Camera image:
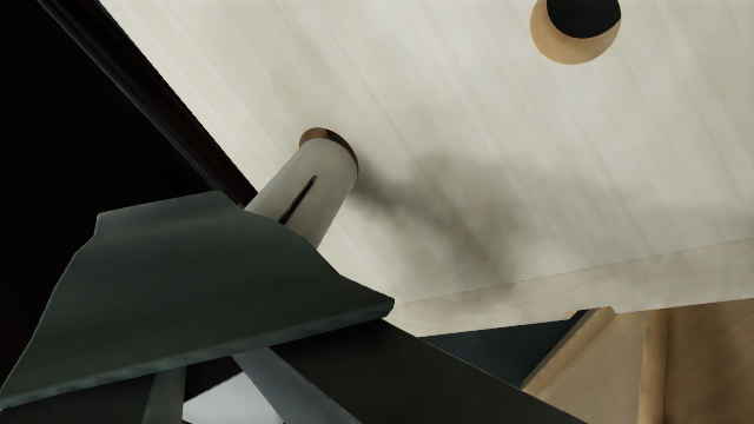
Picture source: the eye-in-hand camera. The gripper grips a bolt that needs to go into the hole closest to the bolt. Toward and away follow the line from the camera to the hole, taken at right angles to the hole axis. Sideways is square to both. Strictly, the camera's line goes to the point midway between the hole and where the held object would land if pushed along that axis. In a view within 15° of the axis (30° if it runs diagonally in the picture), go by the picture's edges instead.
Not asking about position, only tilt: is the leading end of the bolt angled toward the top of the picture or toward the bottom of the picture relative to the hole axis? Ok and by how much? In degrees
Up, 6 deg
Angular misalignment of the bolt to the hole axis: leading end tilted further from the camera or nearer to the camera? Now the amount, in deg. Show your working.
If it were straight, the bolt would be seen about 47° from end-on
It's seen about 42° from end-on
Its rear end leans 47 - 42 = 5° nearer to the camera, so its leading end points further from the camera
Answer: Further, 5 deg
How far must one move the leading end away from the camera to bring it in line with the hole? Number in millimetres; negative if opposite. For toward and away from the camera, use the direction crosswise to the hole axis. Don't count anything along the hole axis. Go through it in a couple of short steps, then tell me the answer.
Leading end at x=327, y=165, hole at x=328, y=159
Gap along the axis ≈ 2.4 mm
Pushed straight in, it lands at x=333, y=160
Its miss has a component of 2.9 px nearer to the camera
Scale that way ≈ 3.01 px/mm
Offset = 2.9 / 3.01 = 1.0 mm
Answer: 1.0
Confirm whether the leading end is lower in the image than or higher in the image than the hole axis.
Lower
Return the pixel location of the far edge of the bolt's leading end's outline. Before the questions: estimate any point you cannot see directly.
x=311, y=181
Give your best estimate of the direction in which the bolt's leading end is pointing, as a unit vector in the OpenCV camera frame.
[0.32, -0.61, 0.72]
